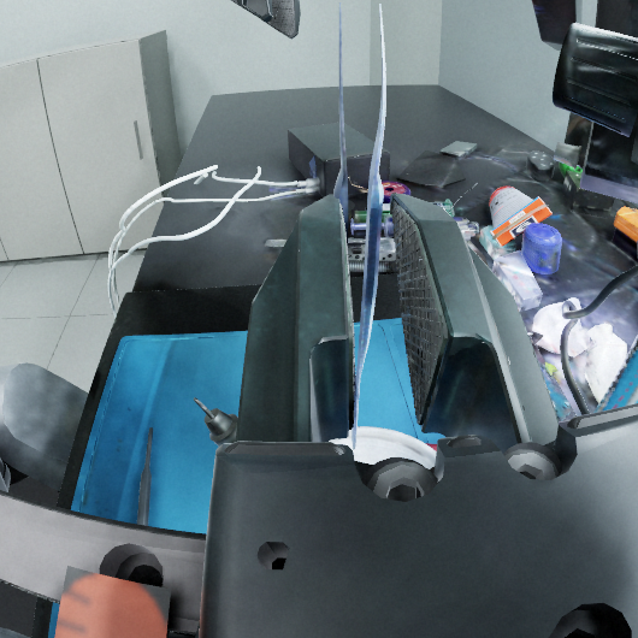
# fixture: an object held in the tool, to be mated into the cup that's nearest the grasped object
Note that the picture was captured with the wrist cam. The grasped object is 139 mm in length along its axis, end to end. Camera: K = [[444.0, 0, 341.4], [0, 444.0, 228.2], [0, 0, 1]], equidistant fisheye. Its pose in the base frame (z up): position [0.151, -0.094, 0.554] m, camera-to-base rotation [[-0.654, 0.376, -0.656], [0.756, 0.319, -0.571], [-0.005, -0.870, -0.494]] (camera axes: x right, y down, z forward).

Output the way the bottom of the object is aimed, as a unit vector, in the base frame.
[0.02, 0.01, -1.00]
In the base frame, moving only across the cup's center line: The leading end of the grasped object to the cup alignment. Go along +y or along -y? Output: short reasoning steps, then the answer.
Move right ≈ 4.4 mm, along [-0.60, 0.80, 0.00]
Move to the far side ≈ -26.7 mm, along [-0.80, -0.60, 0.00]
y: 4.4 × 0.8 + -26.7 × -0.6 = 19.5 mm
Answer: +y
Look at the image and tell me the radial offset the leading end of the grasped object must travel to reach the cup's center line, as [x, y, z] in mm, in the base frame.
[18.6, 19.6, 0.0]
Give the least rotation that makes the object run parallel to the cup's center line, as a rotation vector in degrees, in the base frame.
[0, 1, 0]
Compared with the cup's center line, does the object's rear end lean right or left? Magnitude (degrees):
0 degrees
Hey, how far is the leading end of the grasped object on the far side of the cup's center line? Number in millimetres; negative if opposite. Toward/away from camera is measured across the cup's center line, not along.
26.7
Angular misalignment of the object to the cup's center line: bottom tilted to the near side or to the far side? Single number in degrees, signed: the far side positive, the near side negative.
-1
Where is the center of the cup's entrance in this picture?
(363, 508)
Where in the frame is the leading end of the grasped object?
(354, 441)
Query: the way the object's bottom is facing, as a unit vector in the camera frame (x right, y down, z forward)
[0.00, 0.88, 0.48]
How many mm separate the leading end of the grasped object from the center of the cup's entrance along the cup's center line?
1.6 mm
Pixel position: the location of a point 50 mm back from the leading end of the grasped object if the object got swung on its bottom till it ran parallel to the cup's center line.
(356, 345)
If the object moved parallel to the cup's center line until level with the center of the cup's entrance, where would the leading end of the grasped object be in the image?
(354, 443)
